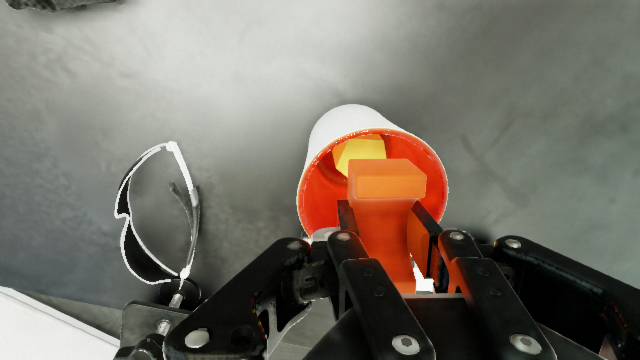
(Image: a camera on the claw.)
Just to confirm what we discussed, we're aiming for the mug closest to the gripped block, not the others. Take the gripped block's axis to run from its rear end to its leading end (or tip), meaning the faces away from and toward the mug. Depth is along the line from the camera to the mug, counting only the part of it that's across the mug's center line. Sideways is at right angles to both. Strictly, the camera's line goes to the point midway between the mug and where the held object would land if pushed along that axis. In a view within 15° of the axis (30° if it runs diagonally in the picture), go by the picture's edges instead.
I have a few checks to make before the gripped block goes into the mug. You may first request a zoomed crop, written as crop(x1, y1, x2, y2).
crop(270, 20, 580, 330)
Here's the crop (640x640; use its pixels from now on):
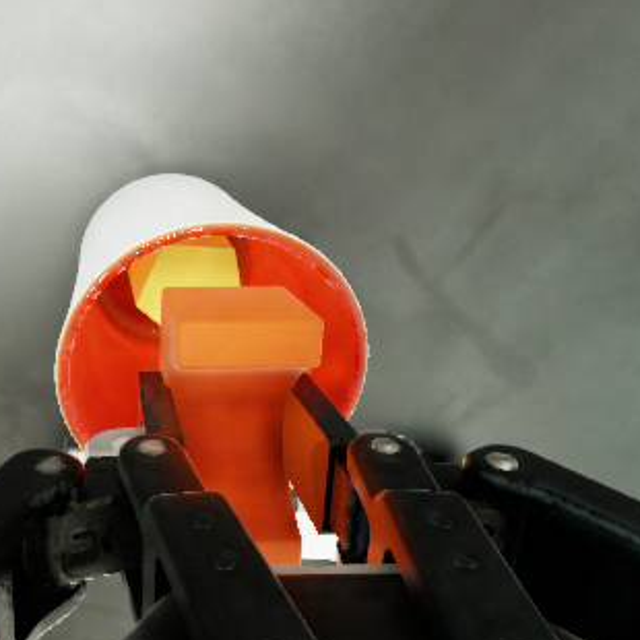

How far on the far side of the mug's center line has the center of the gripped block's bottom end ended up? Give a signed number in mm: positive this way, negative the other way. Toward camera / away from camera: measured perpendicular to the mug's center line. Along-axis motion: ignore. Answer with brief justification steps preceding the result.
Leading end at [217, 403], mug at [212, 376]
Gap along the axis ≈ 24.9 mm
Pushed straight in, it lands at [200, 360]
Its miss has a component of 19.7 px nearer to the camera
Scale that way ≈ 3.1 px/mm
Offset = 19.7 / 3.1 = 6.4 mm
Answer: -6.4

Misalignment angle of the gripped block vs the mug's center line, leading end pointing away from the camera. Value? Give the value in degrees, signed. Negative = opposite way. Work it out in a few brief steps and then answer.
If it were straight, the gripped block would be seen about 31° from end-on
It's seen about 25° from end-on
Its rear end leans 31 - 25 = 6° nearer to the camera, so its leading end points further from the camera
Answer: +6
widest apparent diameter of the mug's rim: 293 px
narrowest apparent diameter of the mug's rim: 255 px
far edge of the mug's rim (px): [255, 487]
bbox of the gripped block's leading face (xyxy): [155, 284, 285, 511]
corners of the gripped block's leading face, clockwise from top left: [160, 285], [285, 284], [267, 509], [155, 511]
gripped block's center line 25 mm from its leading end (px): [238, 448]
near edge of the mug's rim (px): [162, 246]
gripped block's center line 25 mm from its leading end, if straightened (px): [238, 459]
